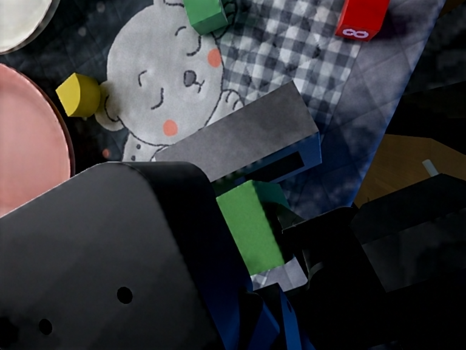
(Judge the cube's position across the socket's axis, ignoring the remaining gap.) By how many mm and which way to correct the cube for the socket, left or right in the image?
29.6 mm right
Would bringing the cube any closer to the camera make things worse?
Yes
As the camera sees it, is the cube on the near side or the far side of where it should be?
the near side
